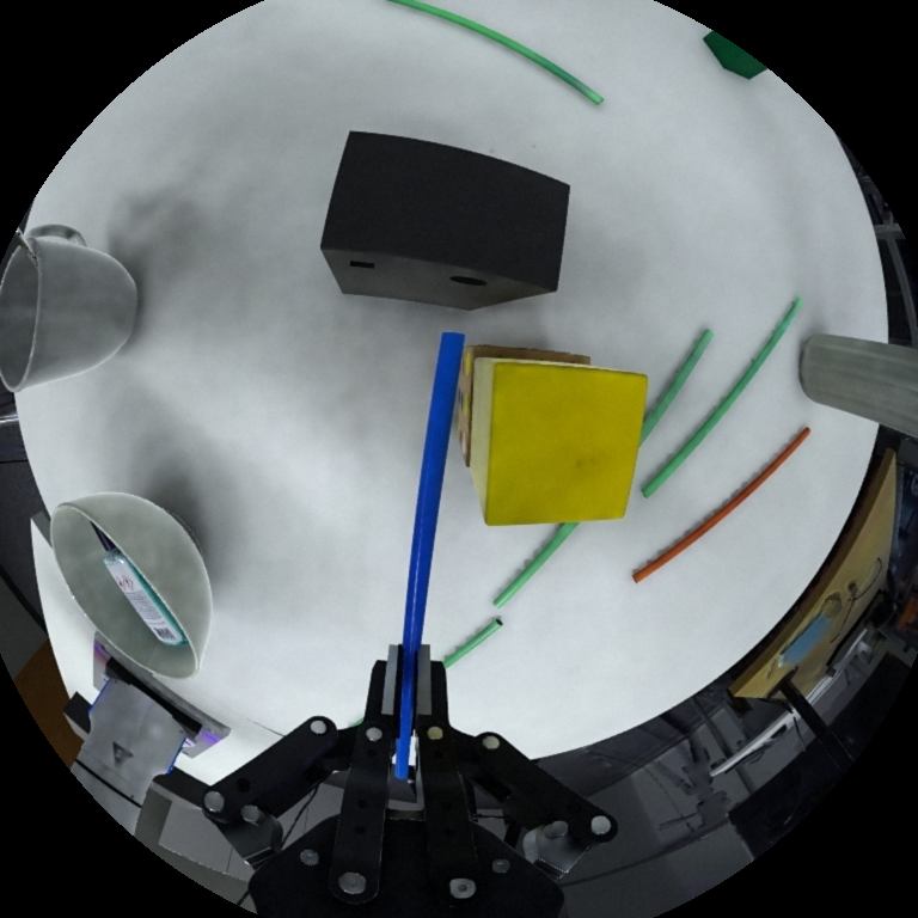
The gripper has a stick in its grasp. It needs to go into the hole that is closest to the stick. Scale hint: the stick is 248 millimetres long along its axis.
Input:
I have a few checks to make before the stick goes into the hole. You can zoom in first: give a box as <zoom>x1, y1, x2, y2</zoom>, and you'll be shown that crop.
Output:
<zoom>400, 250, 560, 410</zoom>
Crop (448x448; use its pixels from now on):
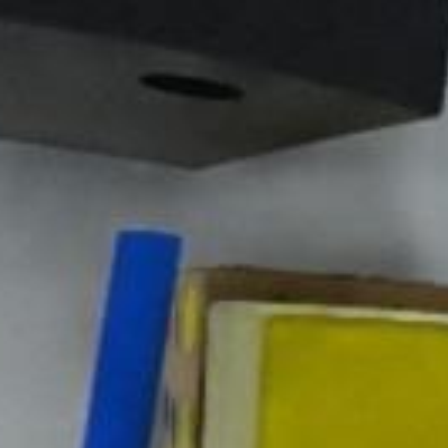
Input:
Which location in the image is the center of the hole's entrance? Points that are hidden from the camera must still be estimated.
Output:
[192, 87]
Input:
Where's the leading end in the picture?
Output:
[149, 234]
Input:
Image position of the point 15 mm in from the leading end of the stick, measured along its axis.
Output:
[132, 356]
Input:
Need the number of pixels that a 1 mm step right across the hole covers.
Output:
8.6
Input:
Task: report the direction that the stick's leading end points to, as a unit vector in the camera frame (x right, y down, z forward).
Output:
[0.14, -0.98, -0.16]
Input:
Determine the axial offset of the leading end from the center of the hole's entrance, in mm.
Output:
18.5
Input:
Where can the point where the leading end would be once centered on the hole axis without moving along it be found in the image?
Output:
[168, 236]
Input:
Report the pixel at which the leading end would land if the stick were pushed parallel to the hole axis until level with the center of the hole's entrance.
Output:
[173, 88]
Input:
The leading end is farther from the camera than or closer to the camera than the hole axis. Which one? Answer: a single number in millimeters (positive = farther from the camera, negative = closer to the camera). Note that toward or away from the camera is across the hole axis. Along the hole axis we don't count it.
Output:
2.1
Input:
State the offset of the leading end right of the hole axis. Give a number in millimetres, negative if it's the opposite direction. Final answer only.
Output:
-2.2
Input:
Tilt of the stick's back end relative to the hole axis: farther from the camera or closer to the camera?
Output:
closer
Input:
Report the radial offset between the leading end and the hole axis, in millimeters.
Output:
3.1
